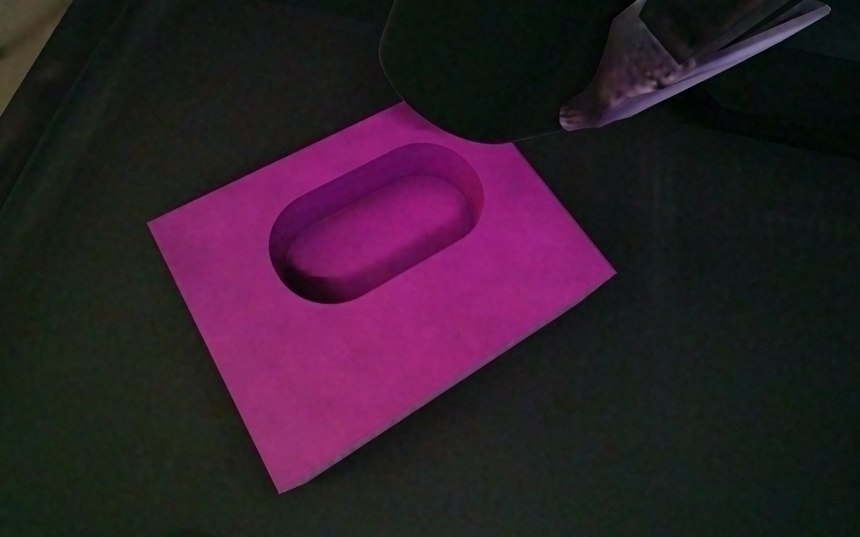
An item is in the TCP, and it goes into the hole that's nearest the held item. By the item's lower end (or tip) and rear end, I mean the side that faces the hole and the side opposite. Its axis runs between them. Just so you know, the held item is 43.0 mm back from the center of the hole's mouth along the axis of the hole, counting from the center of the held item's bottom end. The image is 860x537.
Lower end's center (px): (505, 80)
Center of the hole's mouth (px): (380, 217)
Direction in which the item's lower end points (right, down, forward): [-0.39, 0.52, 0.76]
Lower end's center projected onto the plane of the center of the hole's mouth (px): (478, 176)
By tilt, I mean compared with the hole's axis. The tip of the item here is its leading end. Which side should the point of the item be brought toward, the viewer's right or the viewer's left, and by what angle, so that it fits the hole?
The viewer's right, 19°
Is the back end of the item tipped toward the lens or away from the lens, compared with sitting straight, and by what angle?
Away from the lens, 15°
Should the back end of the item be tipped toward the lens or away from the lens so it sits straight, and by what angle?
Toward the lens, 15°
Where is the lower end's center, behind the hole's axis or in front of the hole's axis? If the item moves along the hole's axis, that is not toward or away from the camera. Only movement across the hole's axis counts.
Behind
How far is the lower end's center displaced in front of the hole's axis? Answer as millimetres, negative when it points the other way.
-19
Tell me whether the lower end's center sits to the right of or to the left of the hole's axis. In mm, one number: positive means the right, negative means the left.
+29
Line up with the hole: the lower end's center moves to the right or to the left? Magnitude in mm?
29 mm left
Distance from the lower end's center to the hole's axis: 35 mm
